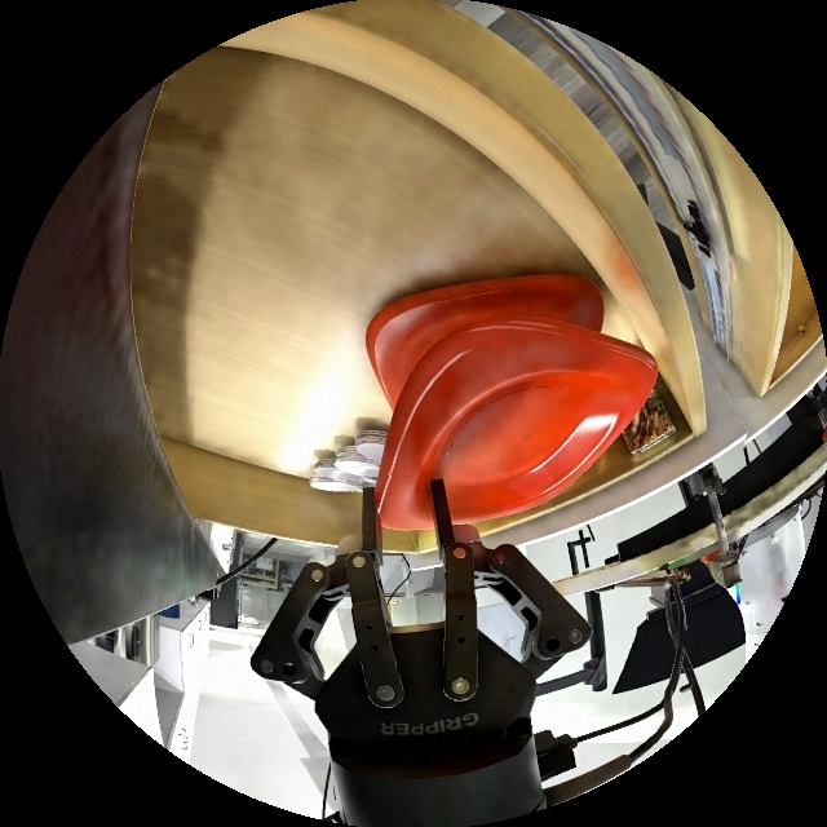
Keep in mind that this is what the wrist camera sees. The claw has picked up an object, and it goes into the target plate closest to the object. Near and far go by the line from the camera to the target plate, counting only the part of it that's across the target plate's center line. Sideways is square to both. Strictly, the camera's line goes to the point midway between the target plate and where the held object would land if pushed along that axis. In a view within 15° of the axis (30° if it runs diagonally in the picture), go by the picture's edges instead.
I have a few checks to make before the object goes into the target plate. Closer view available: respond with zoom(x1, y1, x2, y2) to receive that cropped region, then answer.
zoom(250, 140, 650, 540)
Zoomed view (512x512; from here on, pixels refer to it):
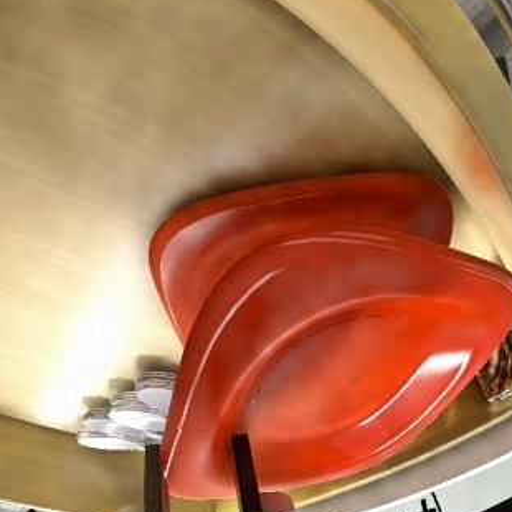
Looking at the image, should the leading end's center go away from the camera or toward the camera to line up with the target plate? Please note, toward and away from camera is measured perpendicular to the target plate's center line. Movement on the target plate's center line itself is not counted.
away
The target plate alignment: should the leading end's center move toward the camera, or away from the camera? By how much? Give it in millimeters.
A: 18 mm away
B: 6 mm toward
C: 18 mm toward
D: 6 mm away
A
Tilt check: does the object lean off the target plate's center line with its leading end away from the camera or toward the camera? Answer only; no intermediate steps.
away
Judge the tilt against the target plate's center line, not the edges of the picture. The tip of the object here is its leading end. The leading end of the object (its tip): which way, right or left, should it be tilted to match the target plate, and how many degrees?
Right, 11°
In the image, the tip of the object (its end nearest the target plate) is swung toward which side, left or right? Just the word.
left
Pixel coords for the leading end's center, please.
(339, 384)
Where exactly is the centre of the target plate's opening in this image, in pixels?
(313, 311)
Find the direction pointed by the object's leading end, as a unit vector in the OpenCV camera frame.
[-0.22, -0.72, 0.66]
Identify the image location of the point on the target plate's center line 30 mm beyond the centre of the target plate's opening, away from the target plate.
(326, 356)
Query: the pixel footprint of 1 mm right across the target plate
1.8
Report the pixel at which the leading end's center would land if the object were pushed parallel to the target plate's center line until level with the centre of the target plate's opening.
(311, 289)
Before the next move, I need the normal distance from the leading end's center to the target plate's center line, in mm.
18 mm
